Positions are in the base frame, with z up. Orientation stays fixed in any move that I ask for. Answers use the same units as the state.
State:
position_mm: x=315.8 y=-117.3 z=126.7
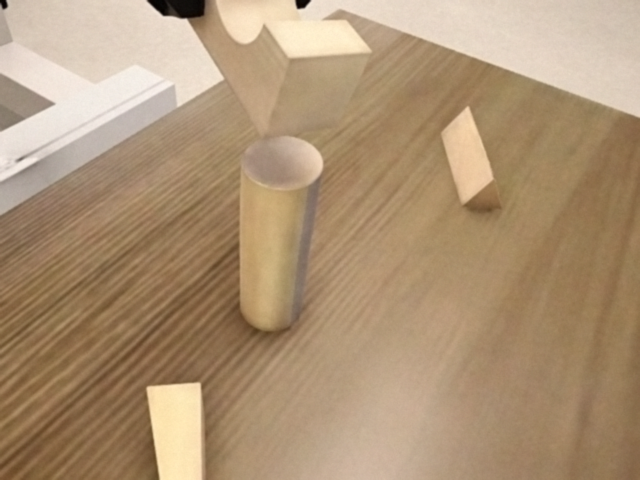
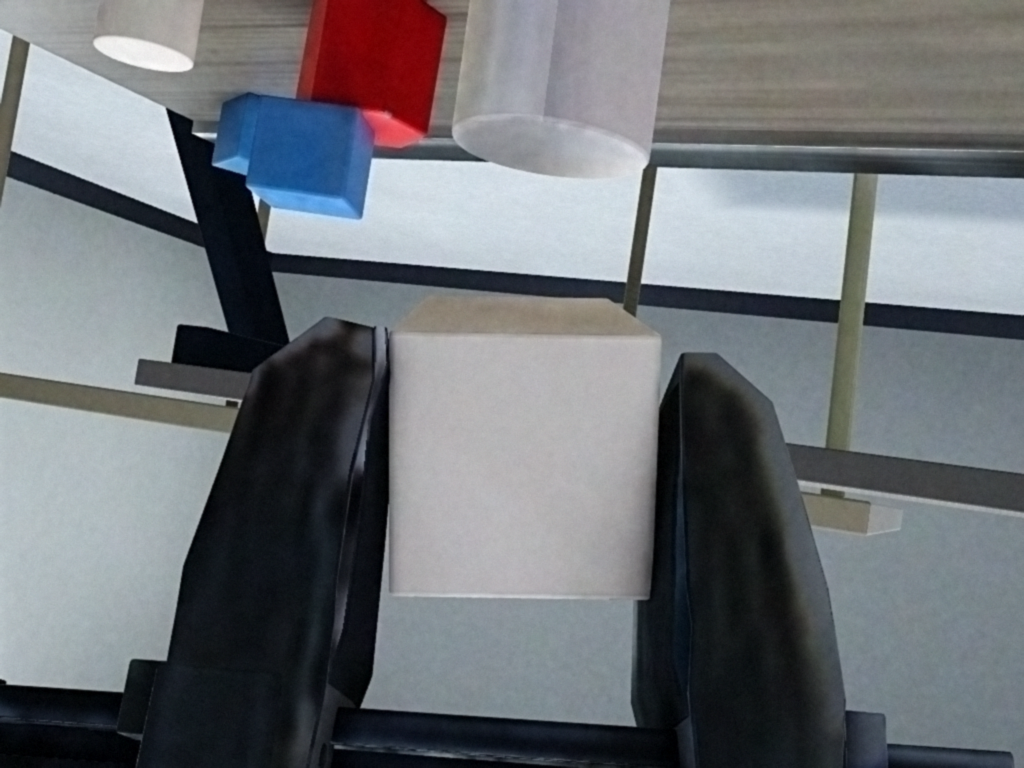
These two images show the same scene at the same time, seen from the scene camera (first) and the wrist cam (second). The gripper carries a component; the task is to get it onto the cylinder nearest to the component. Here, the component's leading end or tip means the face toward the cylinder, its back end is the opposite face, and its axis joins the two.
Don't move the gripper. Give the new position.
x=315.8 y=-117.3 z=126.7
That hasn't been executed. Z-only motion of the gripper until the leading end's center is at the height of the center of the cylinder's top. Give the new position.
x=315.8 y=-117.3 z=100.5
